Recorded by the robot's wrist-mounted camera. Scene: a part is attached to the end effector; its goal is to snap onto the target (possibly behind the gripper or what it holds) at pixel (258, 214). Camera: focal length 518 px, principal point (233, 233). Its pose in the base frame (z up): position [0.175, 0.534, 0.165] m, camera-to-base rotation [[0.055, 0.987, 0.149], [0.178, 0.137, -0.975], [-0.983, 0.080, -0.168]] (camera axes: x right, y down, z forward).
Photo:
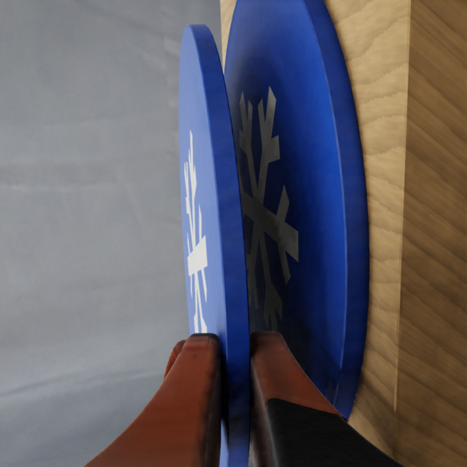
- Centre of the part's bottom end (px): (209, 259)
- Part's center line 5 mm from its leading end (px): (195, 260)
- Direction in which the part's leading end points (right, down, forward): [0.99, -0.06, 0.15]
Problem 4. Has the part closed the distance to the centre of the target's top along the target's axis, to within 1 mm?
No
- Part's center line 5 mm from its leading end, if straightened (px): (195, 260)
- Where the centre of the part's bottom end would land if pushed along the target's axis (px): (256, 255)
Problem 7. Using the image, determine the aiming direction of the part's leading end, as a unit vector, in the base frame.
[0.01, 0.02, -1.00]
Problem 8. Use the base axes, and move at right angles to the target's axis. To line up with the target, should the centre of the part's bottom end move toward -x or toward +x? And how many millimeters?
15 mm -x
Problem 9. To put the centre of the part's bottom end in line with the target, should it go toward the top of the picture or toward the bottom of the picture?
Up
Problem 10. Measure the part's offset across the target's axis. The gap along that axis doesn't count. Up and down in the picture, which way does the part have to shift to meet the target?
Up
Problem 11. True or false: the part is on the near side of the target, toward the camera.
False
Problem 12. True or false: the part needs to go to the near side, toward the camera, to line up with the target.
True
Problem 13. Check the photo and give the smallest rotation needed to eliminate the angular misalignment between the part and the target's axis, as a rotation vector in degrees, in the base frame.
[-1, 1, 0]
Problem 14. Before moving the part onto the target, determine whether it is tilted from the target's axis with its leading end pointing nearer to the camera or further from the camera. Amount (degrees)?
1° nearer
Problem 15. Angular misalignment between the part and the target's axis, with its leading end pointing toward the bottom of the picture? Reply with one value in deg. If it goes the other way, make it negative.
1
